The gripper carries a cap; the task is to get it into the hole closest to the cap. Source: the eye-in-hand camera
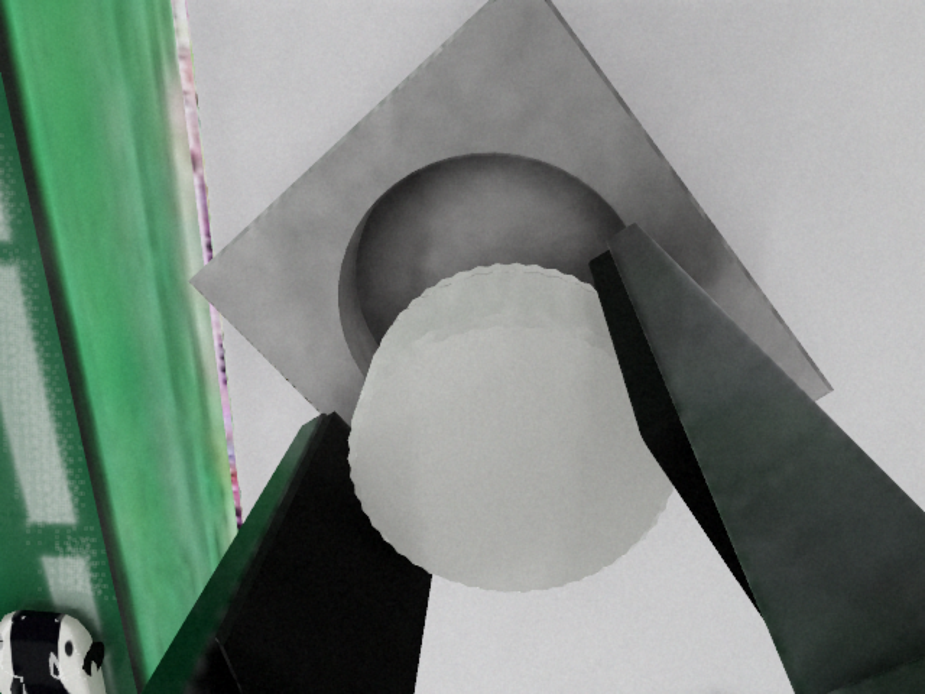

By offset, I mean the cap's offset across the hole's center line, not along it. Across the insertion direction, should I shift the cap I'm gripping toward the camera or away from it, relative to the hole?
I should shift it toward the camera.
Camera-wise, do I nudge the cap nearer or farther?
nearer
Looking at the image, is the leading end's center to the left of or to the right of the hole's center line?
Right
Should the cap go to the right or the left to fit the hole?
It should go to the left.
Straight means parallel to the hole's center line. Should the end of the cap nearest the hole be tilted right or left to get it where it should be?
right
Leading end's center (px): (510, 394)
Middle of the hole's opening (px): (489, 310)
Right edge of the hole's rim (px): (645, 325)
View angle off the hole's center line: 21.0°
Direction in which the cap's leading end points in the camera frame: [0.06, -0.41, 0.91]
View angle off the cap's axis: 28.1°
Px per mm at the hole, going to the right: 7.2
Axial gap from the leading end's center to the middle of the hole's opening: 4 mm
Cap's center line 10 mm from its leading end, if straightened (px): (508, 431)
